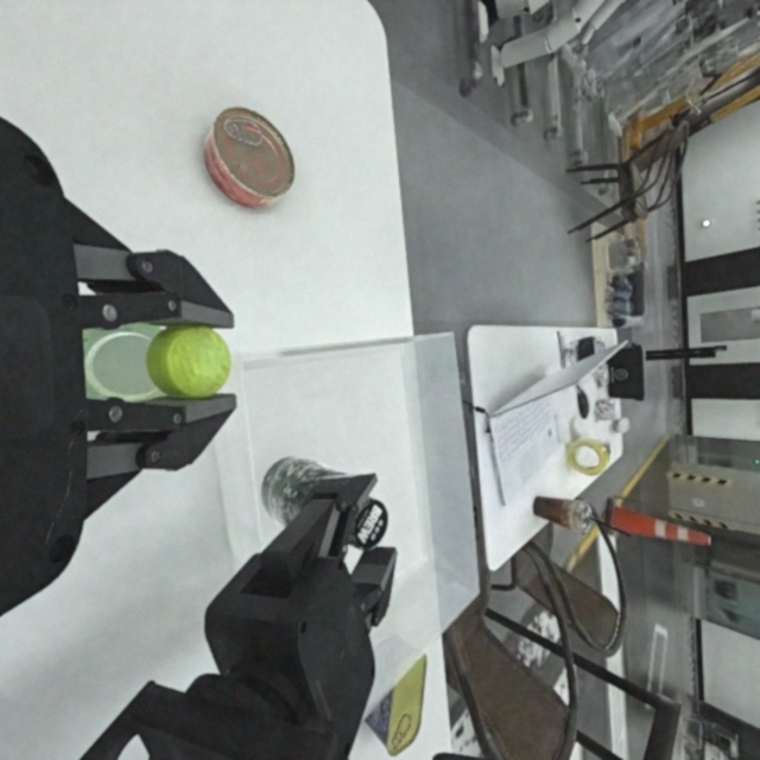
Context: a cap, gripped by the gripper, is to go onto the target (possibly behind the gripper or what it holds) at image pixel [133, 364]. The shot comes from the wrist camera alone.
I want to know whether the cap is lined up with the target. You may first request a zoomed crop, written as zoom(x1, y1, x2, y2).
zoom(20, 240, 260, 480)
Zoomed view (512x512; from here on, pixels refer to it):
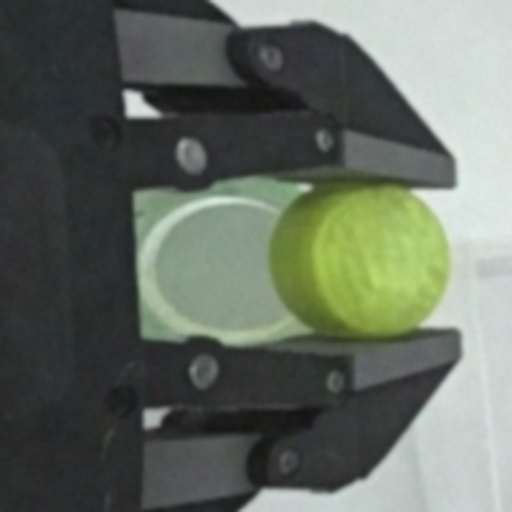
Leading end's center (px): (350, 260)
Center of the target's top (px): (240, 266)
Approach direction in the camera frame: [-0.68, 0.02, 0.74]
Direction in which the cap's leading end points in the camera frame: [-0.89, -0.01, 0.45]
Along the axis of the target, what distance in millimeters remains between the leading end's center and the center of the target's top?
Can't tell exactly when looking along the axis: about 11 to 30 mm. A side view would help.
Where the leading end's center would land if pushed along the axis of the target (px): (329, 265)
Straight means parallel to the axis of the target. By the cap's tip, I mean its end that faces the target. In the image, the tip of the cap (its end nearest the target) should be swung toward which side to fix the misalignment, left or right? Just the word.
right
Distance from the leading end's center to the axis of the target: 15.5 mm
